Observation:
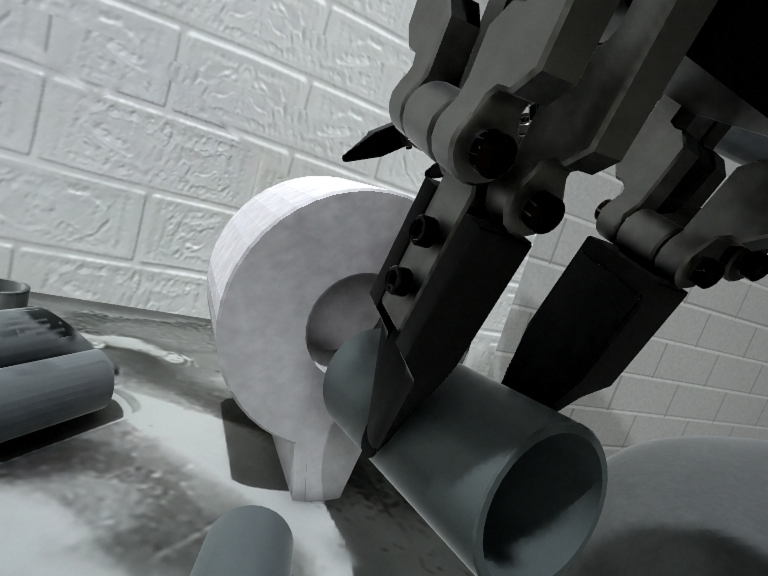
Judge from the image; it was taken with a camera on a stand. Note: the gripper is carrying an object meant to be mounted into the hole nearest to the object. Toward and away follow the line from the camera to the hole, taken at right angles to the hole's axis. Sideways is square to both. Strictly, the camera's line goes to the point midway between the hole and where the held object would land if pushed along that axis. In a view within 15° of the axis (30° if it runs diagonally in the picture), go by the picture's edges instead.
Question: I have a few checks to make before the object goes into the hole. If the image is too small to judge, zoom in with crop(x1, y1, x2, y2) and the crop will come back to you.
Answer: crop(240, 136, 680, 576)
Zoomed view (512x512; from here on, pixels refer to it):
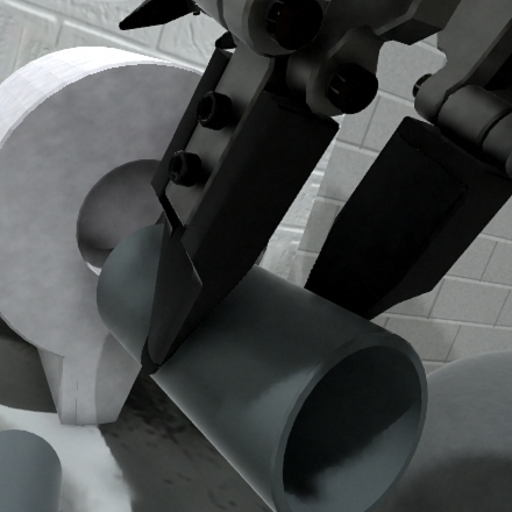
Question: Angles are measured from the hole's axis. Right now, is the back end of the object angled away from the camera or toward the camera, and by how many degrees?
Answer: Toward the camera, 2 degrees
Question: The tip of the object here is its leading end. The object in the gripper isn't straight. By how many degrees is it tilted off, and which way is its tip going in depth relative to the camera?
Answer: 2°, tip away from the camera
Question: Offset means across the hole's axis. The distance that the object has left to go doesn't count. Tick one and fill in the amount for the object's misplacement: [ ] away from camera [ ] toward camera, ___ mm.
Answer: Away from camera, 12.1 mm
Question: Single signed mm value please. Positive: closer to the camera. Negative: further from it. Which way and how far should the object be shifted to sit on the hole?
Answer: 12.1
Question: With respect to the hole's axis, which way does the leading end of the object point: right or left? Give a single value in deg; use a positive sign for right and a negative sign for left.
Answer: -8
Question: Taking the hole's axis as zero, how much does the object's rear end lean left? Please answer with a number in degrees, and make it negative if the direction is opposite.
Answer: -8
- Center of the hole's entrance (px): (142, 224)
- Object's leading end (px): (155, 284)
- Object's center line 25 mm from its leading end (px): (206, 322)
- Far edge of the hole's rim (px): (177, 266)
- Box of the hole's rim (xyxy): [76, 159, 202, 285]
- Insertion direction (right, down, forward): [-0.39, -0.28, 0.88]
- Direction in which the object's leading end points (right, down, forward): [-0.47, -0.16, 0.87]
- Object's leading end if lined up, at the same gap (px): (152, 234)
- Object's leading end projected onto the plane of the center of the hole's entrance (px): (145, 272)
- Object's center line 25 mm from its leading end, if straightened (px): (196, 336)
